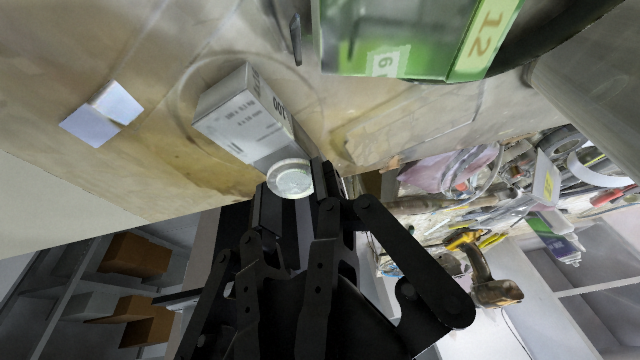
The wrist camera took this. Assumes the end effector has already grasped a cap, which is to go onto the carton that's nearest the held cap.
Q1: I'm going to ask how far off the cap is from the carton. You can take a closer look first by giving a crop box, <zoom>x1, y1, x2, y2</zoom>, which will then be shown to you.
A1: <zoom>200, 110, 370, 280</zoom>
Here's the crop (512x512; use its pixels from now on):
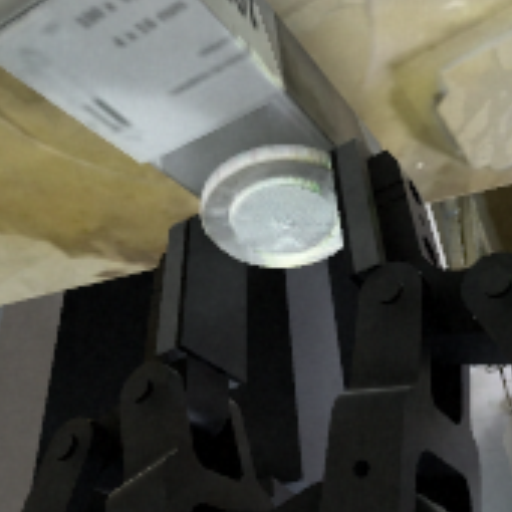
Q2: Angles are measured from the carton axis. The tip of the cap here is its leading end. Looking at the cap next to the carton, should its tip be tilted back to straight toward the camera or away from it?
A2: Its tip should be tilted back toward the camera.
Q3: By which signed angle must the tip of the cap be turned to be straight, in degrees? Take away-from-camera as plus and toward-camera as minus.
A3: -5°
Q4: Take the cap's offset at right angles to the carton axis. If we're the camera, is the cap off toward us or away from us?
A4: toward us
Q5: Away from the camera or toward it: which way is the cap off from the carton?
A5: toward
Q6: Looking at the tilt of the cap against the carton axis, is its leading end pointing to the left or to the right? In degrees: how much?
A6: right, 2°
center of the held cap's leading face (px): [283, 203]
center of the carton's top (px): [284, 191]
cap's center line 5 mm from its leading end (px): [284, 218]
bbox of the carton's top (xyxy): [140, 81, 403, 268]
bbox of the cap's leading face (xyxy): [201, 142, 362, 254]
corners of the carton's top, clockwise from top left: [140, 158], [279, 81], [403, 218], [289, 268]
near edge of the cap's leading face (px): [278, 142]
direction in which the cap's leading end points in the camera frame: [-0.12, -0.73, 0.67]
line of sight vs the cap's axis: 46°
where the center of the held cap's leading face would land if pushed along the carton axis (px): [281, 181]
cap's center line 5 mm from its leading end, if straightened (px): [285, 219]
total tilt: 5°
